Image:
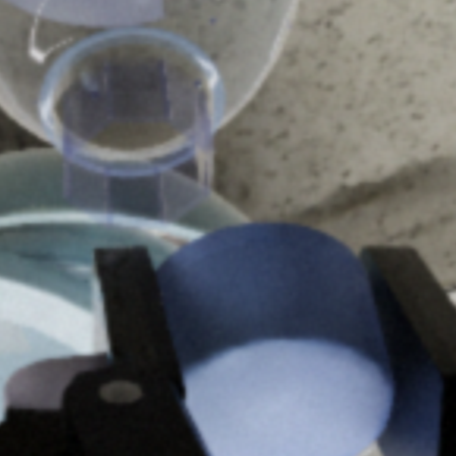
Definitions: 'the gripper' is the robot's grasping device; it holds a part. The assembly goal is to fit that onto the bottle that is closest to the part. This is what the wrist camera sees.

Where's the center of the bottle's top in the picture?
[138, 174]
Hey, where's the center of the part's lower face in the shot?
[255, 302]
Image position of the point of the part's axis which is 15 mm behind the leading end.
[271, 392]
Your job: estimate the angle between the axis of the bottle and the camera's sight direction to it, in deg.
41.0°
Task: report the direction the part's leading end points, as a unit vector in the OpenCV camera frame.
[-0.01, -0.65, 0.76]
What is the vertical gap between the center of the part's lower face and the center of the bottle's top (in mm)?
32 mm
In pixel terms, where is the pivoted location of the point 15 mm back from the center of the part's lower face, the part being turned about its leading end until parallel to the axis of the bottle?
[271, 390]
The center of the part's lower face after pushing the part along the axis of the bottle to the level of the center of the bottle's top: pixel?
[228, 150]
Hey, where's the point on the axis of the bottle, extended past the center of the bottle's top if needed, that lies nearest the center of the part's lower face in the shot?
[151, 326]
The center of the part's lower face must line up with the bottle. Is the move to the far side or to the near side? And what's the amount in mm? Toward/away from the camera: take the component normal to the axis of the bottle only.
Far side, 2 mm
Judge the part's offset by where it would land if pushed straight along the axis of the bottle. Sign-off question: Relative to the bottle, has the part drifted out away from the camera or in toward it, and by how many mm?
In toward the camera, 2 mm
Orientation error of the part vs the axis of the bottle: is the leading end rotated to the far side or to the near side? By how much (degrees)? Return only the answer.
Near side, 1.2°
